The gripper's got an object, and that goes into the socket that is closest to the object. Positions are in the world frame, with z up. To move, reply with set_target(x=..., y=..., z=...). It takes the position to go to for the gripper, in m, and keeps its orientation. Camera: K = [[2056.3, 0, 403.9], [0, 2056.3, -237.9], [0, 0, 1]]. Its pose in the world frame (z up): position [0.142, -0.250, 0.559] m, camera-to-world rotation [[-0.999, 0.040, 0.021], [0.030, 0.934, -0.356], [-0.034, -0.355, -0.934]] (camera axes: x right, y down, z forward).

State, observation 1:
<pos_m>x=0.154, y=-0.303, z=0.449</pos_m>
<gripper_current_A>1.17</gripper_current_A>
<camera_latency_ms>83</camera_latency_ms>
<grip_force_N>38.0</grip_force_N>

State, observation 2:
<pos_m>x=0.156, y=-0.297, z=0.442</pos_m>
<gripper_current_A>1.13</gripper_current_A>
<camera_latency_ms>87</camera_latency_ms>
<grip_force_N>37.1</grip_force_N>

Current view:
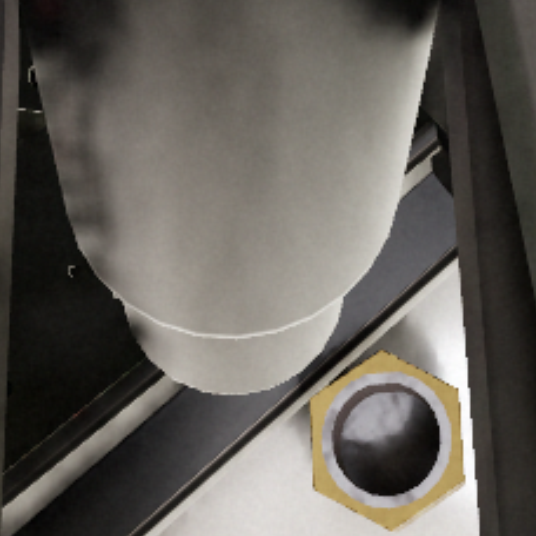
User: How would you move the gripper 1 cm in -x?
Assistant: set_target(x=0.146, y=-0.297, z=0.442)

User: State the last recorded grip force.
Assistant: 37.1 N

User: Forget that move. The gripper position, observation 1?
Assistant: x=0.154, y=-0.303, z=0.449

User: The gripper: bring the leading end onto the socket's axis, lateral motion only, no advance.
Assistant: set_target(x=0.154, y=-0.297, z=0.442)
